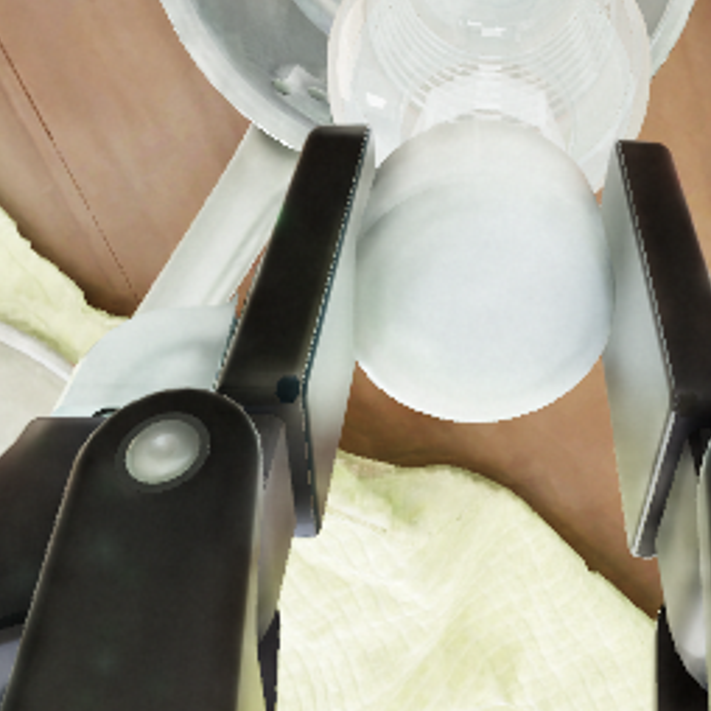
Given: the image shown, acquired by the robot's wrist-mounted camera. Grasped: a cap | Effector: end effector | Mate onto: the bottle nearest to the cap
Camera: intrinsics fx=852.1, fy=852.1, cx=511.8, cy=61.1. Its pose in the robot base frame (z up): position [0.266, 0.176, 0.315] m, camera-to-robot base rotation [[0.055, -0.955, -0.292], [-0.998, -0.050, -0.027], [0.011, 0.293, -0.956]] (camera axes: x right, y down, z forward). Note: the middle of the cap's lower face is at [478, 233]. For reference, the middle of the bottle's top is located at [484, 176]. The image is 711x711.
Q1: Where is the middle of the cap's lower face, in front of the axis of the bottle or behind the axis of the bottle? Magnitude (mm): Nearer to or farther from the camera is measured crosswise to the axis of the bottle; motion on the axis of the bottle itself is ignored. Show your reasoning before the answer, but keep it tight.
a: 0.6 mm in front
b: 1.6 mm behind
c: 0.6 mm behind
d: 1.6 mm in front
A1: Leading end at [478, 233], bottle at [484, 176]
Gap along the axis ≈ 19.9 mm
Pushed straight on, it lands at [482, 166]
Its miss has a component of 9.9 px toward the viewer
Scale that way ≈ 6.34 px/mm
Offset = 9.9 / 6.34 = 1.6 mm
Answer: d
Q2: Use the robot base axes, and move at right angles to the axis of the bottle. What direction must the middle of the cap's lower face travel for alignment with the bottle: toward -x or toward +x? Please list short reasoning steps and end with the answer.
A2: Move to the right ≈ 0.4 mm, along [0.00, -1.00, 0.00]
Move away from the viewer ≈ 1.6 mm, along [-1.00, 0.00, 0.00]
x: 0.4 × 0.0 + 1.6 × -1.0 = -1.6 mm
Answer: -x
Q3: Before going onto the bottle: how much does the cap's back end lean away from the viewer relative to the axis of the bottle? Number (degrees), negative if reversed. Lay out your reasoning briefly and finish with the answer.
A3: If it were straight, the cap would be seen about 28° from end-on
It's seen about 27° from end-on
Its back end leans 28 - 27 = 1° toward the viewer, so its leading end points away from the viewer
Answer: -1
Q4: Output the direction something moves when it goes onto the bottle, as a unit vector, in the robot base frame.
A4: [0.00, 0.00, -1.00]
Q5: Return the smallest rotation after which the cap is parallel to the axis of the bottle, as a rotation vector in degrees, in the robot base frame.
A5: [-1, -1, 0]
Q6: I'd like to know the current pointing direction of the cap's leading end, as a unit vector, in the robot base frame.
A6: [-0.02, 0.02, -1.00]
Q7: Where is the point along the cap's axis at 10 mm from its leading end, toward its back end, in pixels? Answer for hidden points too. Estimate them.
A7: [478, 275]
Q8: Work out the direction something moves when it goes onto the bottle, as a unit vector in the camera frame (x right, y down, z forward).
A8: [-0.01, -0.29, 0.96]
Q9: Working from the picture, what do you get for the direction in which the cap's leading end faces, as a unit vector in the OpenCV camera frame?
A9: [-0.03, -0.27, 0.96]
